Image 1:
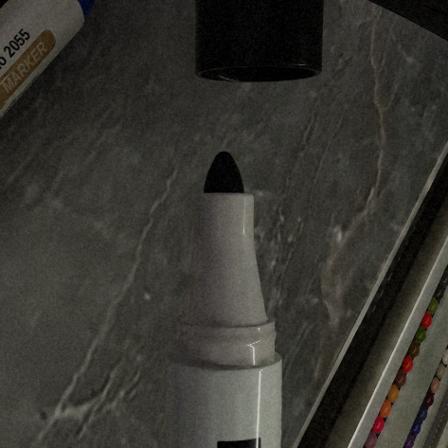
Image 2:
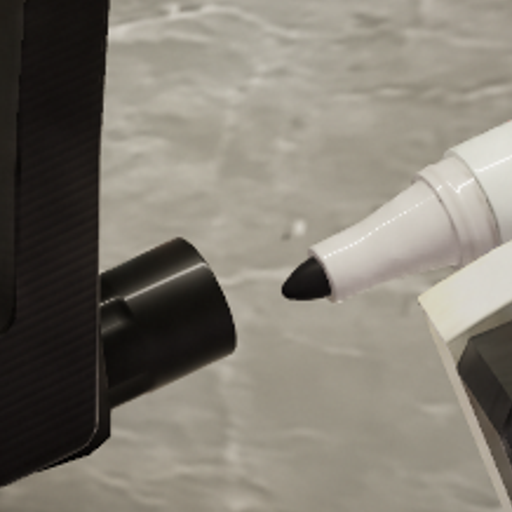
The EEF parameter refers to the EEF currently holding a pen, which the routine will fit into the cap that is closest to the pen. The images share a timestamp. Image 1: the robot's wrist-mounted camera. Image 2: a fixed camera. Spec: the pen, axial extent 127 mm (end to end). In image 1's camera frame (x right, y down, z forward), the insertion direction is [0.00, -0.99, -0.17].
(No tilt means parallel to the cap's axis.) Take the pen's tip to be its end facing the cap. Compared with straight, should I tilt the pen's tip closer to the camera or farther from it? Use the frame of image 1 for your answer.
Closer to the camera.
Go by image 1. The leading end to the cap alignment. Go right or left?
Right
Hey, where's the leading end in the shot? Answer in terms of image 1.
(223, 151)
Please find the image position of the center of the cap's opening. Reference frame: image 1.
(257, 74)
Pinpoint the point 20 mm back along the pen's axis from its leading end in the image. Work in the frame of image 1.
(223, 324)
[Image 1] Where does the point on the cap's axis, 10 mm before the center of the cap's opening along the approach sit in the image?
(256, 165)
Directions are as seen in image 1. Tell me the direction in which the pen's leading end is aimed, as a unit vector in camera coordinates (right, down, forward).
[0.00, -1.00, -0.10]
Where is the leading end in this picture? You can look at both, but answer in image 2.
(282, 294)
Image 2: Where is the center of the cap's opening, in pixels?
(204, 295)
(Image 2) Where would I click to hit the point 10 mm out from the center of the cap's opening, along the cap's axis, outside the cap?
(283, 257)
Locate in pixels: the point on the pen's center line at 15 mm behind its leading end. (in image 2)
(402, 238)
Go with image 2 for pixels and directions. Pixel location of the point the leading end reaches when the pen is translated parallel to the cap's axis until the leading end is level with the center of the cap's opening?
(216, 325)
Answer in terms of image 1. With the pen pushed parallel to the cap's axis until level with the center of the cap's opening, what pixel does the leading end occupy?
(224, 75)
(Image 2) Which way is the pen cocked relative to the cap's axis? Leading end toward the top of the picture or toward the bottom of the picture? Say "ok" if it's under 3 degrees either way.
ok
